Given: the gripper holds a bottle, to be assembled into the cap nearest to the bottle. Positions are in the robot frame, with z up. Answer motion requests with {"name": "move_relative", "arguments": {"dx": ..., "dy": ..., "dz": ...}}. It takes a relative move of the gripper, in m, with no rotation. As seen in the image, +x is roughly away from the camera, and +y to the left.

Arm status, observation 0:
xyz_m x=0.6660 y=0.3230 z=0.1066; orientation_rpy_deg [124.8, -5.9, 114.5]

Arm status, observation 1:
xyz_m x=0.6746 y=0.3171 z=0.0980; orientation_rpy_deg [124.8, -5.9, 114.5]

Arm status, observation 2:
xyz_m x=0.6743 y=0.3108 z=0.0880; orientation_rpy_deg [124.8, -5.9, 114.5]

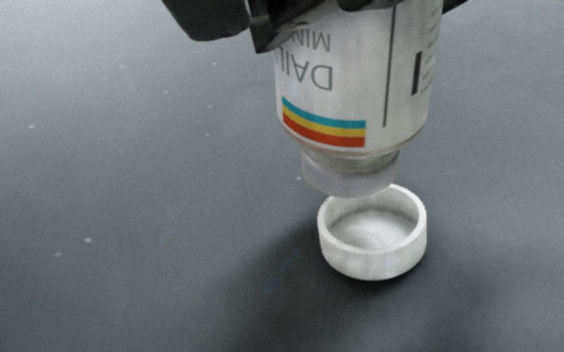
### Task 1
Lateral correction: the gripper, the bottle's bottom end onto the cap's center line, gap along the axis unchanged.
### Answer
{"name": "move_relative", "arguments": {"dx": -0.0096, "dy": -0.0066, "dz": 0.0000}}
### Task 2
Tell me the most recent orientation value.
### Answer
[124.8, -5.9, 114.5]
